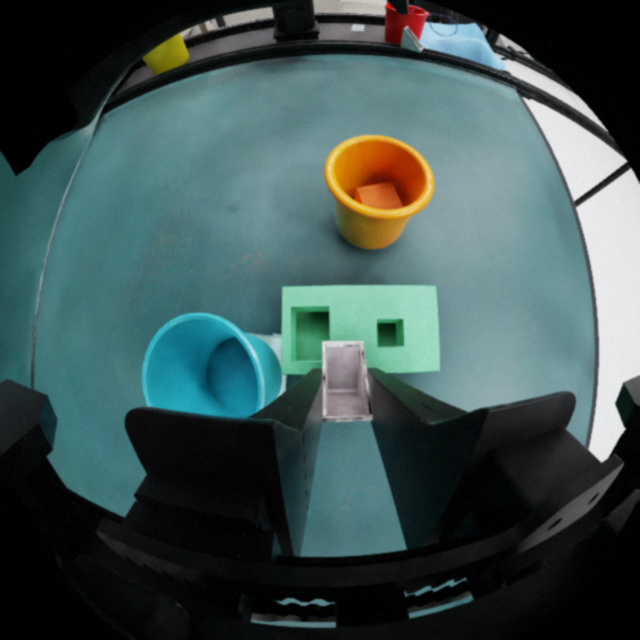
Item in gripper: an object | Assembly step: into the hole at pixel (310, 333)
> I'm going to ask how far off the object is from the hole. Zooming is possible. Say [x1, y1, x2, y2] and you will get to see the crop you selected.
[220, 260, 430, 470]
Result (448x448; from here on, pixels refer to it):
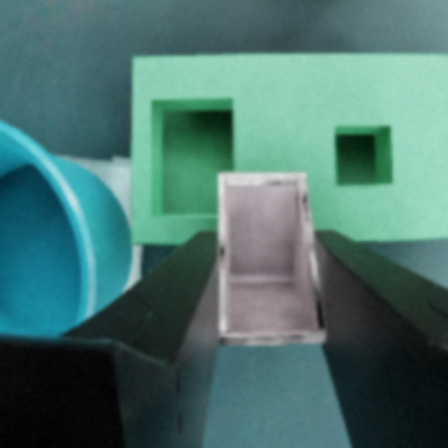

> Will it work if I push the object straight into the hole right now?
No. Tilt the object's rear end 3 degrees left and 9 degrees up in the image, pivoting on its leading end. Move the object 16.1 mm left and 17.1 mm up in the image. Then guide it straight in.

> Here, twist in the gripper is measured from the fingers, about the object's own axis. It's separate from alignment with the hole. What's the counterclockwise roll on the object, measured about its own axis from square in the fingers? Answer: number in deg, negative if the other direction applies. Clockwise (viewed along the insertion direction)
0
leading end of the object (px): (260, 232)
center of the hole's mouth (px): (192, 157)
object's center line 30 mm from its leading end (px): (274, 273)
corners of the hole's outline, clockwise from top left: (151, 99), (233, 98), (234, 217), (150, 217)
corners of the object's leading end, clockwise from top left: (217, 171), (303, 170), (301, 289), (218, 291)
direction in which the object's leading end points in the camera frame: [0.01, -0.04, 1.00]
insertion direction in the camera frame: [0.06, 0.12, 0.99]

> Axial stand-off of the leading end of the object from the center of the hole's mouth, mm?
Unclear when looking along the axis: about 7 to 21 mm. A look from the side would settle it.
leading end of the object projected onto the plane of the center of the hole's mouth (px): (259, 229)
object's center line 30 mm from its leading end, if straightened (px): (264, 244)
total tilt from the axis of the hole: 10 degrees
